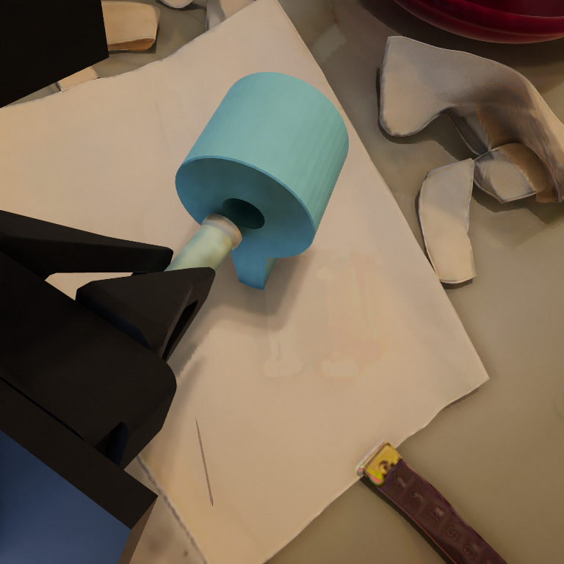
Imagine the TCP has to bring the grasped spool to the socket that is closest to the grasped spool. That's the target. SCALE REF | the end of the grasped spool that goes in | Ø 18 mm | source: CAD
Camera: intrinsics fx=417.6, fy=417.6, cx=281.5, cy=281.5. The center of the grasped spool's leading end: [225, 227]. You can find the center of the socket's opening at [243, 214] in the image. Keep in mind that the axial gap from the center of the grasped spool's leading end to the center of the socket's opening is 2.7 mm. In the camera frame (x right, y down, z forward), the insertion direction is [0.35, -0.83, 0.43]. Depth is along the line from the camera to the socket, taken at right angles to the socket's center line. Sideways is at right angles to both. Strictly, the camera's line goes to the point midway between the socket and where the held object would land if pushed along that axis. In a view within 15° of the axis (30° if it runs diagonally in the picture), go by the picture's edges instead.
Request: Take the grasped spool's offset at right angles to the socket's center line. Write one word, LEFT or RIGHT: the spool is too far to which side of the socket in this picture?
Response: LEFT
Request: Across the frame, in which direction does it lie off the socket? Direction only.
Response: left
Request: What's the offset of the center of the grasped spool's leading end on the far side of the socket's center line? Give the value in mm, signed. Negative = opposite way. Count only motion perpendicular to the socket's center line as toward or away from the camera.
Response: 12.2
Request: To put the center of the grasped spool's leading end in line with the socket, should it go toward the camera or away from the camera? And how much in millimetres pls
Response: 12.2 mm toward
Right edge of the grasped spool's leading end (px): [242, 239]
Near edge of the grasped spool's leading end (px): [229, 218]
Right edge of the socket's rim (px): [263, 225]
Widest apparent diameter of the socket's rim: 46 px
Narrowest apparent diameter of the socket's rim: 24 px
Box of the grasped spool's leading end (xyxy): [207, 212, 242, 242]
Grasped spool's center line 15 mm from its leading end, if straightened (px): [210, 255]
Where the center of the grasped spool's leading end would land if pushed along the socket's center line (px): [227, 222]
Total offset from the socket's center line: 12.9 mm
